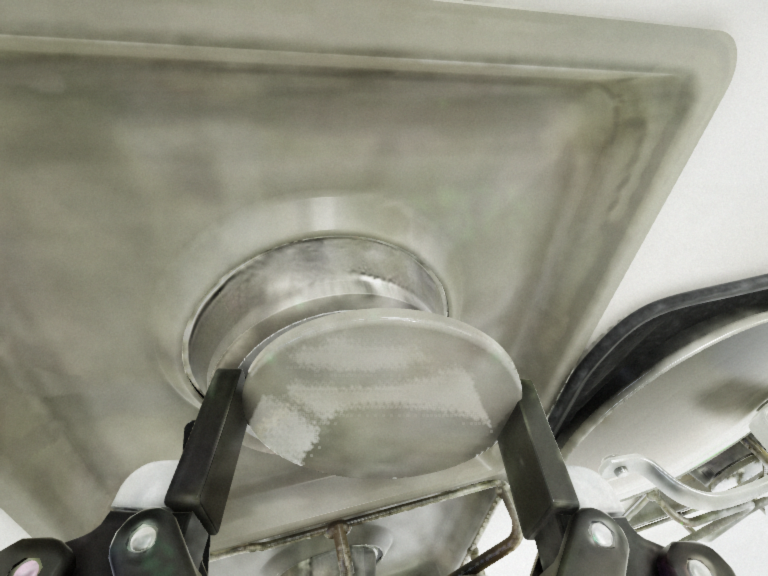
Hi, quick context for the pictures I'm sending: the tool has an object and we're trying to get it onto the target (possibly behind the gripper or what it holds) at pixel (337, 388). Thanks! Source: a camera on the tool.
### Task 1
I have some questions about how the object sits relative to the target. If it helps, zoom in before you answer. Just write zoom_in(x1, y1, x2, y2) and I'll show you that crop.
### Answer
zoom_in(160, 120, 600, 560)
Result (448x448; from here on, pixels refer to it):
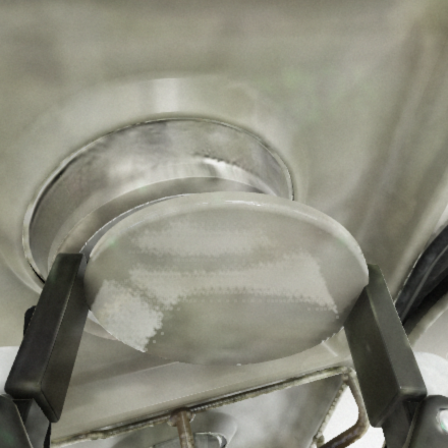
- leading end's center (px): (226, 289)
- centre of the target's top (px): (180, 273)
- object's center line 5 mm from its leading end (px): (226, 304)
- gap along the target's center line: 14.7 mm
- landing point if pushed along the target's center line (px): (214, 252)

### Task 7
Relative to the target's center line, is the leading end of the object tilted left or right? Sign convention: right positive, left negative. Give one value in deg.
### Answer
+15

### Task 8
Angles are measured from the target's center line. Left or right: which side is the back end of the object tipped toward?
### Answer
Left

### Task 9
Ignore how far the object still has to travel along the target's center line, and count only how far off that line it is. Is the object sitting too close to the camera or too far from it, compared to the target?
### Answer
Too close

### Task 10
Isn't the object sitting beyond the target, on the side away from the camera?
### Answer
No
